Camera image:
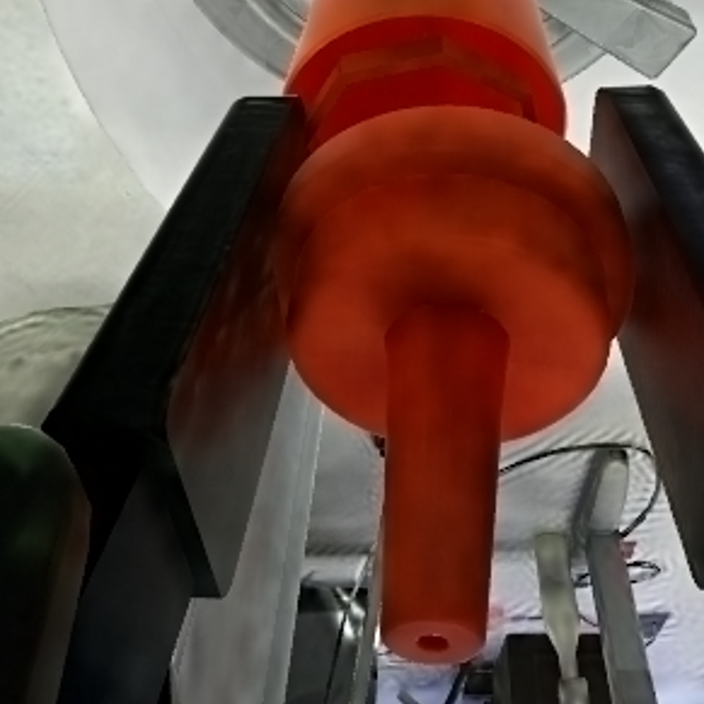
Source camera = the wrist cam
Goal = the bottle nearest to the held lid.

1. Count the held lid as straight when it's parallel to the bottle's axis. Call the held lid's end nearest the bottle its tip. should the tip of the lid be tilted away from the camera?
no
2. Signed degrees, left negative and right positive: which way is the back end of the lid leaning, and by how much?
-2°
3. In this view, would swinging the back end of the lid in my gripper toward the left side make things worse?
Yes
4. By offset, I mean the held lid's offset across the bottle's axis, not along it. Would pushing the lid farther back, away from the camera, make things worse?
Yes
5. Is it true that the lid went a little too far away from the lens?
Yes
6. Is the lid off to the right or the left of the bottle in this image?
The right
